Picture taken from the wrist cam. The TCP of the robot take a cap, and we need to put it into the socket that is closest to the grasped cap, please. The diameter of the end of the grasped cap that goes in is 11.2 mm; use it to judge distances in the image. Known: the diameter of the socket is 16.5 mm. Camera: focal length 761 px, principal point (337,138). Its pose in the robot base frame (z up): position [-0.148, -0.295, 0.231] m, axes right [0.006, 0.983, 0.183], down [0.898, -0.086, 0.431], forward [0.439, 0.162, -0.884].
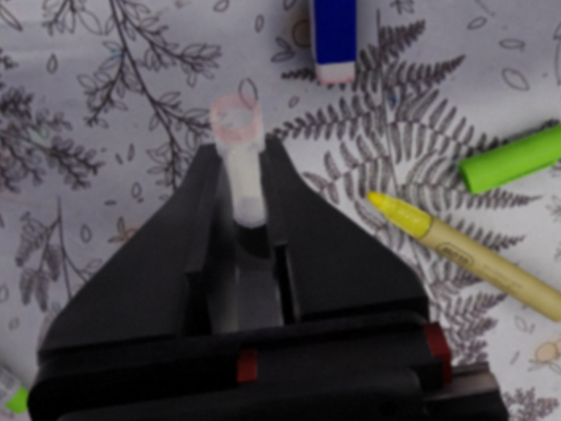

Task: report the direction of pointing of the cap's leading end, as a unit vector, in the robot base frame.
[0.90, 0.09, -0.43]
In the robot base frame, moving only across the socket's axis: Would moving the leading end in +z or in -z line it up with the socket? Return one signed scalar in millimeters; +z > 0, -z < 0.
+5.9
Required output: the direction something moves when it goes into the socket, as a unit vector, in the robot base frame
[0.92, -0.12, -0.36]
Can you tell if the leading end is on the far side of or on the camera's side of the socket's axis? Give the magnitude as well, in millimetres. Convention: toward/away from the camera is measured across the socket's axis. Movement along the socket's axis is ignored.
5.5 mm to the far side
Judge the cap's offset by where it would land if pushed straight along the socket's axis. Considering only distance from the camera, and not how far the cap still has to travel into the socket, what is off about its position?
It is too far from the camera
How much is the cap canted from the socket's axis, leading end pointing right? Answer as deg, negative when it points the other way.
+11
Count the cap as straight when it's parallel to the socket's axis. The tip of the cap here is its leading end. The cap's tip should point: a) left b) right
a
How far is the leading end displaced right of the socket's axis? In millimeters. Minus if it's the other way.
-4.8
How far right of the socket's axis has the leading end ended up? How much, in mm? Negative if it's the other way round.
-4.8
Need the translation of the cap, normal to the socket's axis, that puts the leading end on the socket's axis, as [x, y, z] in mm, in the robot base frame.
[2.8, 3.3, 5.9]
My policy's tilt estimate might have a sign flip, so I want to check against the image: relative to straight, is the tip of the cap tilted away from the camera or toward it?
The tip is tilted away from the camera.
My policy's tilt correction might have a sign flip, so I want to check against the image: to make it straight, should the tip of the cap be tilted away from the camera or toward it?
The tip should be tilted toward the camera.
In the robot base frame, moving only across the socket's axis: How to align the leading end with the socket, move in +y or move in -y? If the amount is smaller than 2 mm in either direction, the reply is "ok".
+y
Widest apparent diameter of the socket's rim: 63 px
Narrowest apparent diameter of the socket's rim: 50 px
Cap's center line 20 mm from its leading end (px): (244,166)
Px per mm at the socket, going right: 3.8
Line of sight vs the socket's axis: 37 degrees
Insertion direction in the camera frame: [-0.18, 0.68, 0.71]
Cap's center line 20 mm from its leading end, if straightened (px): (261,160)
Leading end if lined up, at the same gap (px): (268,229)
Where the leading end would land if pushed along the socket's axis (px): (252,213)
